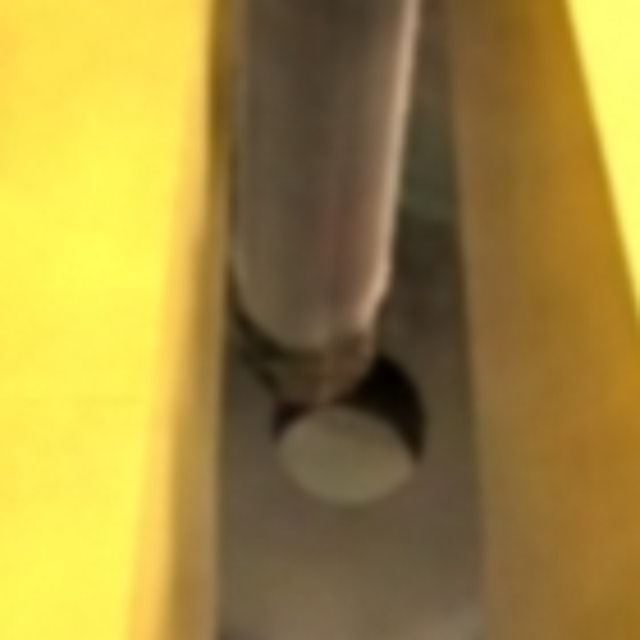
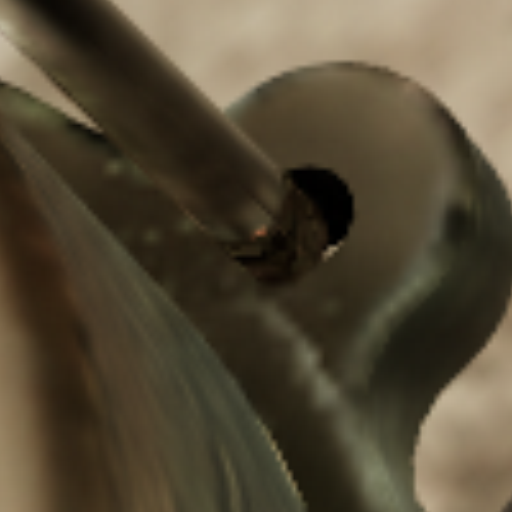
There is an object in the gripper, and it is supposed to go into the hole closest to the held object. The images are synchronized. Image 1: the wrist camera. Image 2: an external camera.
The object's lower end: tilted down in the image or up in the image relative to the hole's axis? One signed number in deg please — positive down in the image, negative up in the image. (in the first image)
+3

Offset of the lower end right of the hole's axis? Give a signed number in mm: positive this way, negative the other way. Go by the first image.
-1.6

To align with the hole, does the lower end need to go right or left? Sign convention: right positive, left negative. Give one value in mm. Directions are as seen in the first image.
+1.6

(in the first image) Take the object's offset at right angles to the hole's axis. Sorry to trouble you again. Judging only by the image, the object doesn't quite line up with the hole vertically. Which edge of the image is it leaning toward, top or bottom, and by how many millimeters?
Top, 2.4 mm

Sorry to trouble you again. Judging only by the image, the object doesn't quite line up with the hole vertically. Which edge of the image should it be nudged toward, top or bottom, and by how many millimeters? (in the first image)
Bottom, 2.4 mm

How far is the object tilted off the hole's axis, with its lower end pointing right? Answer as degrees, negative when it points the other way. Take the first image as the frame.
0
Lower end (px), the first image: [306, 338]
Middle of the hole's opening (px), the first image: [348, 423]
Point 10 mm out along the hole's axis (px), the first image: [356, 358]
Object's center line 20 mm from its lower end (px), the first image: [317, 160]
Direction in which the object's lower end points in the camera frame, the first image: [0.00, 0.52, 0.85]
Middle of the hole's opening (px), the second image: [303, 216]
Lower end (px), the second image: [285, 243]
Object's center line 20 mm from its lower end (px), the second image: [158, 117]
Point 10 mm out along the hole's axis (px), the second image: [246, 147]
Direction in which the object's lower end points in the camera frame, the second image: [0.36, 0.38, 0.85]
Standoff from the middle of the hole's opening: 3.2 mm
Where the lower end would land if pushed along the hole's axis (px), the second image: [303, 264]
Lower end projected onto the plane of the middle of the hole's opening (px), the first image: [305, 359]
